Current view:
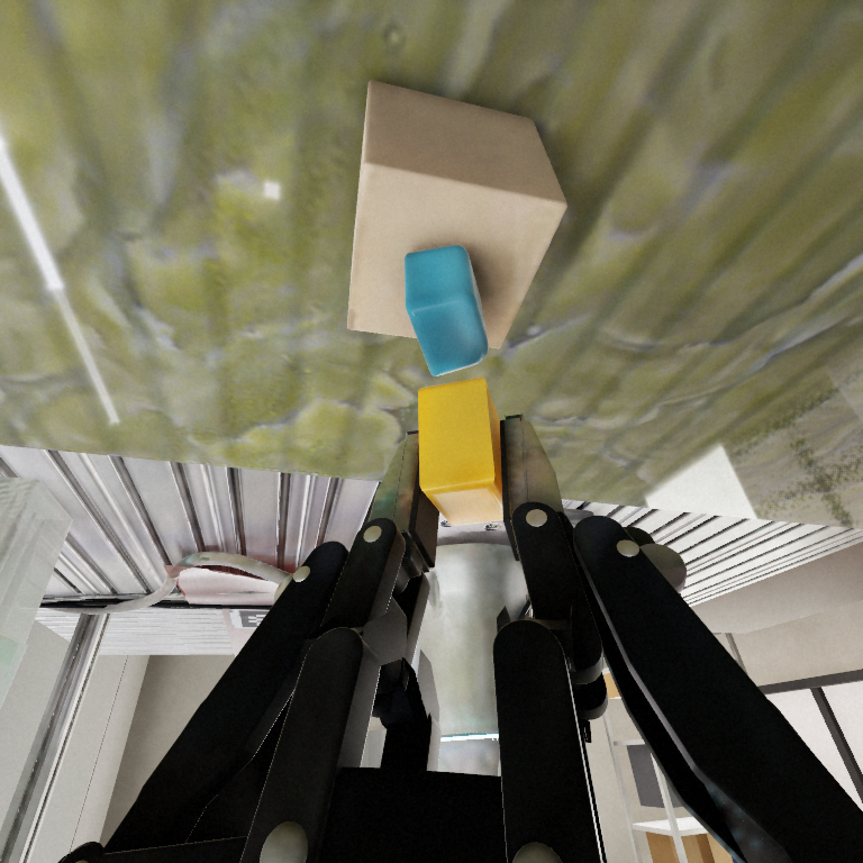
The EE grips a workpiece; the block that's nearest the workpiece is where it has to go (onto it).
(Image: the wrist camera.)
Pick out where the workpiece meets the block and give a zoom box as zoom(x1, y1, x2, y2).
zoom(290, 240, 600, 550)
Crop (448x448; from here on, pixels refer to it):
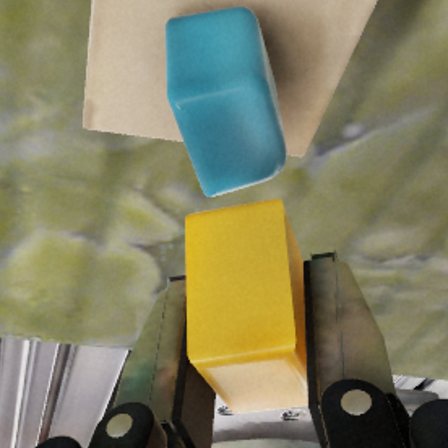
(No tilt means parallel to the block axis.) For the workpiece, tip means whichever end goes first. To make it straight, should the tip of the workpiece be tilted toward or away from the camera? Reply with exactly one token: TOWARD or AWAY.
AWAY
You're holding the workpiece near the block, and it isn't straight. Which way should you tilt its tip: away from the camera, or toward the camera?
away
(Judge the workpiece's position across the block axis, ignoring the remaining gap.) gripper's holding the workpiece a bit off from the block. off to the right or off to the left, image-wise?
to the right
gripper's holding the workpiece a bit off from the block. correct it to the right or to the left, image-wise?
to the left
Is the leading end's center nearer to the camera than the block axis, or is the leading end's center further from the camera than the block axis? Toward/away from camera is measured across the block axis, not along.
further
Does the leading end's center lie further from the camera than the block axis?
yes
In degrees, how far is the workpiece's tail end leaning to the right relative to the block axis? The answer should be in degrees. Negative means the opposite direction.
-2
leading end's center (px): [249, 244]
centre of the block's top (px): [233, 147]
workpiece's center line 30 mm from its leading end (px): [259, 381]
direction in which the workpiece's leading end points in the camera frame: [-0.03, -0.89, 0.46]
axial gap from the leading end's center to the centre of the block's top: 1.63 cm
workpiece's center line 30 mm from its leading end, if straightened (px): [264, 373]
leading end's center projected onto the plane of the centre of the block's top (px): [243, 186]
